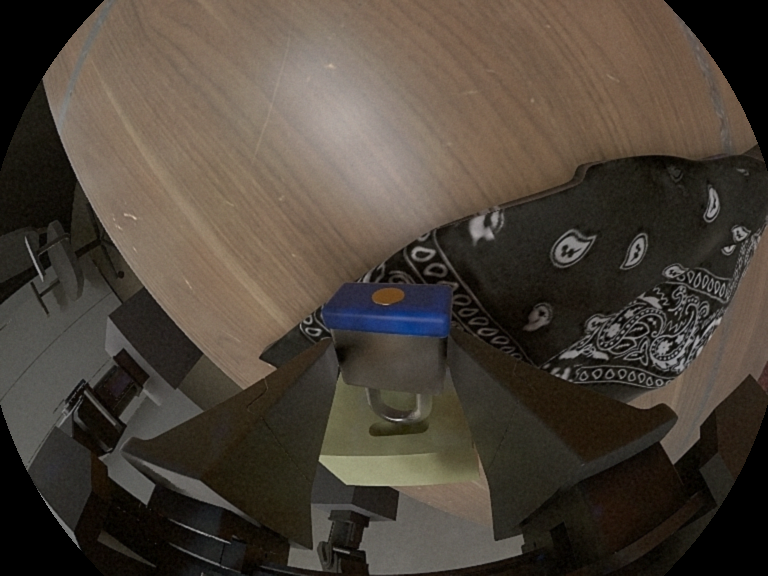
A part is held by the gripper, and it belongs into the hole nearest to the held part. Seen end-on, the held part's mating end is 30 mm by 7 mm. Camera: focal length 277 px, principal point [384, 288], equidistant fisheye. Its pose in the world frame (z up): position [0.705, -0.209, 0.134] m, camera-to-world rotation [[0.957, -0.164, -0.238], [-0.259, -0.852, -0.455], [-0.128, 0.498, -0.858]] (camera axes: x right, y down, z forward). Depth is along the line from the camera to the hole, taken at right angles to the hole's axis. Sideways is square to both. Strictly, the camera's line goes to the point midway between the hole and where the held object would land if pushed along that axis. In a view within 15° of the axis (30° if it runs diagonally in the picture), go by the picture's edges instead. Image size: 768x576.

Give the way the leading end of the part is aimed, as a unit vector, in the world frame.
[-0.16, -0.99, 0.03]
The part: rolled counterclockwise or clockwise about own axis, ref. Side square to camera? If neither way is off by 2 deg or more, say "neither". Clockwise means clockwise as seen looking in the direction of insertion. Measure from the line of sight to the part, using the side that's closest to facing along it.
Clockwise
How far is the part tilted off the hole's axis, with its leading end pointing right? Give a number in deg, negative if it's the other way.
-13
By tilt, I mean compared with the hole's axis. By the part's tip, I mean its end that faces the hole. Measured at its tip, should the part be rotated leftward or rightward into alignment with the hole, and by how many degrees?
Rightward, 13°
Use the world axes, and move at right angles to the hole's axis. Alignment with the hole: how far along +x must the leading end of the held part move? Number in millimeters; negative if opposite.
-3.0
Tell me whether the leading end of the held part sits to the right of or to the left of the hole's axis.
Right
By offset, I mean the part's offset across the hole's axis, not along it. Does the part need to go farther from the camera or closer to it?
Farther from the camera, by 1.3 mm.
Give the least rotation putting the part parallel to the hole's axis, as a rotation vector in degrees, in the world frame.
[2, 0, 13]
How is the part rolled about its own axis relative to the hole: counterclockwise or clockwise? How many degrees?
7 deg clockwise
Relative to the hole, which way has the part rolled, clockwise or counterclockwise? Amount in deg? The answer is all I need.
7 deg clockwise
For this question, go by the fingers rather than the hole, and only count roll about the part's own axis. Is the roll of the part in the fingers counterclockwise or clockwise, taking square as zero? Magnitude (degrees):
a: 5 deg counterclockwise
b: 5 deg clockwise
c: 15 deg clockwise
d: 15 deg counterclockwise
c
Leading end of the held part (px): [400, 421]
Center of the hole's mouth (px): [398, 427]
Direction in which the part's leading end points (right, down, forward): [0.10, 0.88, 0.46]
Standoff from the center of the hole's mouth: 5.7 mm
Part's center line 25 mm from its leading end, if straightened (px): [384, 390]
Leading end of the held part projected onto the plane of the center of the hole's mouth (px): [403, 427]
